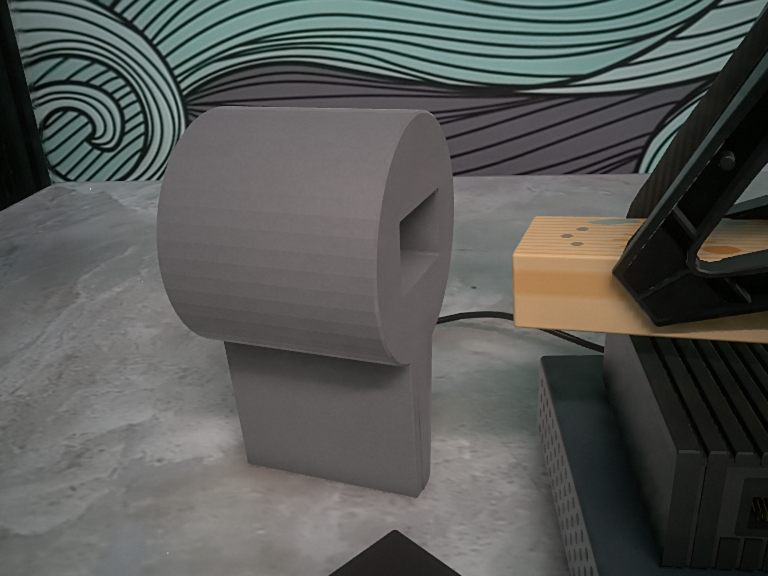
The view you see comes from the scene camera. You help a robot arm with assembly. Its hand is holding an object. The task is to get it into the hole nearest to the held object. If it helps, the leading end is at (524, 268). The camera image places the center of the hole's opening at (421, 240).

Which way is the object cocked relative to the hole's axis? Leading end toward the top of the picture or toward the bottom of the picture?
down

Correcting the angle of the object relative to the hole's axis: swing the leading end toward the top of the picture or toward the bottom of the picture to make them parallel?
up

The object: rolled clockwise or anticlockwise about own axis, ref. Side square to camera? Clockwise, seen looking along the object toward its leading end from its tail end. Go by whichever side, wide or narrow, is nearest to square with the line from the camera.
anticlockwise

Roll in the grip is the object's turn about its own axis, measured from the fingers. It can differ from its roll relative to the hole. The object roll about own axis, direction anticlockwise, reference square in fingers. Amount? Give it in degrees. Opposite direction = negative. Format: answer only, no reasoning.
0

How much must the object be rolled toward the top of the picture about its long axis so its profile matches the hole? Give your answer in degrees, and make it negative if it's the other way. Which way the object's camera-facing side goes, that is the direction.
-1

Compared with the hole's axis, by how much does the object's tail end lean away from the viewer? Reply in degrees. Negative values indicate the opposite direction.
-1
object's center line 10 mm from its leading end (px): (569, 270)
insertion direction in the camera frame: [-0.94, -0.10, 0.33]
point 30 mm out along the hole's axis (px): (550, 250)
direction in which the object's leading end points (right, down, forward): [-0.93, -0.05, 0.35]
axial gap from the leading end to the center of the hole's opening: 24.5 mm
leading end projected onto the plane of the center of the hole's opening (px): (420, 259)
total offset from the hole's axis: 4.6 mm
